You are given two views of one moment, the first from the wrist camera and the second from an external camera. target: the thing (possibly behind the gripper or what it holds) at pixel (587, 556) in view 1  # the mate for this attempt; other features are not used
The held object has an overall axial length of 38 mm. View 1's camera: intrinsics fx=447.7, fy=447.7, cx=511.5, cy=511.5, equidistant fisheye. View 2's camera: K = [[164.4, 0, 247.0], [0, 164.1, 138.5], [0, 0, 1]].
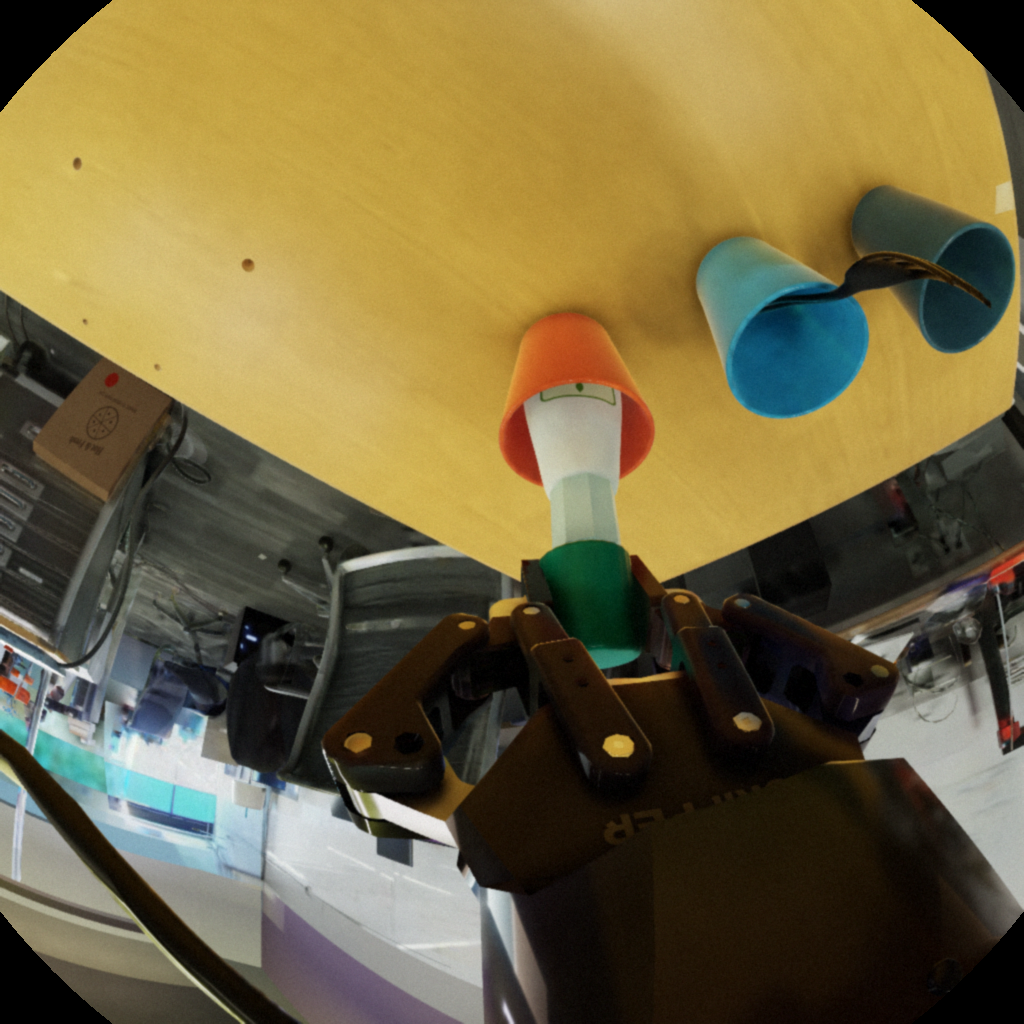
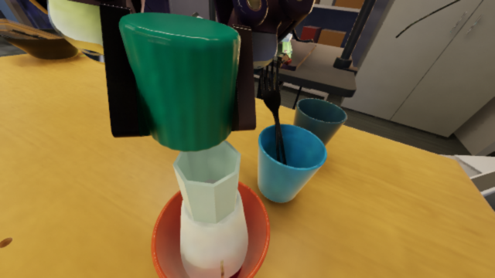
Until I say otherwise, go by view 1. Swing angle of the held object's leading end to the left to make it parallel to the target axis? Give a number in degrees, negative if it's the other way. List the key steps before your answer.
Leading end at (583, 560)
30 mm back along its center line: (591, 637)
If it were straight, that would be at (588, 636)
The difference has a component of 2.6 px to the right
At about 2.92 px/mm, that's 2.6 / 2.92 = 0.9 mm
Its tail end leans asin(0.9 / 30) = 2° that way, so its leading end points to the left
Answer: -2

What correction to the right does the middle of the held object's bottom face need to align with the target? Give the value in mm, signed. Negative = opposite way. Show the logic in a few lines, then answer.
Leading end at (583, 560), target at (587, 556)
Gap along the axis ≈ 9.5 mm
Pushed straight on, it lands at (581, 539)
Its miss has a component of 4.7 px to the left
Scale that way ≈ 2.52 px/mm
Offset = 4.7 / 2.52 = 1.9 mm
Answer: 1.9

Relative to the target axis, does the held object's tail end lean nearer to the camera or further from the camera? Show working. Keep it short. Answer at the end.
If it were straight, the held object would be seen about 60° from end-on
It's seen about 64° from end-on
Its tail end leans 64 - 60 = 4° further from the camera, so its leading end points nearer to the camera
Answer: Further

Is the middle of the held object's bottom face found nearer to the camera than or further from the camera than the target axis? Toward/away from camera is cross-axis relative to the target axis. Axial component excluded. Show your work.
View 1: leading end at (583, 560), target at (587, 556)
View 2: leading end at (193, 125), target at (208, 158)
Let g be the gap along the axis, d the offset away from view 1's camera, and s the offset to the right in view 1
s ≈ -1.9 mm
In view 1 it looks 1.5 mm out along the axis: 0.86 g + 0.5 d = 1.5
In view 2 it looks 15.5 mm out along the axis: 0.69 g - 0.7 d + 0.2 s = 15.5
Solving: g = 9.5 mm, d = -13.3 mm
Answer: Nearer

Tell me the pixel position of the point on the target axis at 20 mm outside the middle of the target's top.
(591, 600)

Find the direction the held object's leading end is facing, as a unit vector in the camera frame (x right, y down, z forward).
[-0.02, -0.84, 0.55]

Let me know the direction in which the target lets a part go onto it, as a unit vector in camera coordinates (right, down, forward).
[0.01, -0.81, 0.59]

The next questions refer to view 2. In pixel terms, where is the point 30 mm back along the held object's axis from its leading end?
(187, 53)

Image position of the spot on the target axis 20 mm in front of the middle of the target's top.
(205, 120)

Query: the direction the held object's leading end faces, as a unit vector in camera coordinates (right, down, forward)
[-0.15, 0.73, 0.66]

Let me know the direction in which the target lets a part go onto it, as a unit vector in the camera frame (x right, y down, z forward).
[-0.10, 0.76, 0.64]

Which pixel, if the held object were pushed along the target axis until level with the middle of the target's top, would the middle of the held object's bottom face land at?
(195, 141)

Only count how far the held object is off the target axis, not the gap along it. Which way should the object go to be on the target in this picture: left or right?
right

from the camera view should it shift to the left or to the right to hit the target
to the right
